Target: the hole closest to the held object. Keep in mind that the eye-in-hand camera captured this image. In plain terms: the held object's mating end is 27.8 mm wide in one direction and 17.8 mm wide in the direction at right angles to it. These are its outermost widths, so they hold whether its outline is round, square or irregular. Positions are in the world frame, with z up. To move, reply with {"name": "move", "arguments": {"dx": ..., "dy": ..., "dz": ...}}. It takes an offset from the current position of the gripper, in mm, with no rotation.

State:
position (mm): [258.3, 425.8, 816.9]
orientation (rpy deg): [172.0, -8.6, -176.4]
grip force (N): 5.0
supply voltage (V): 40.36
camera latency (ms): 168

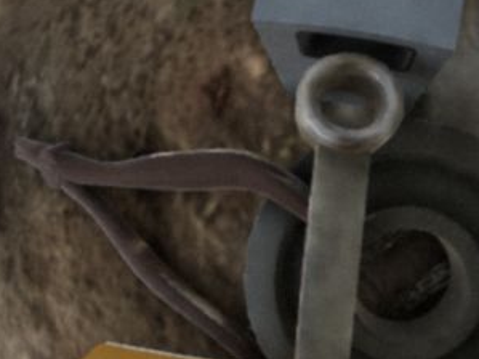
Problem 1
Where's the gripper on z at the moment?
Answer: 816.9 mm
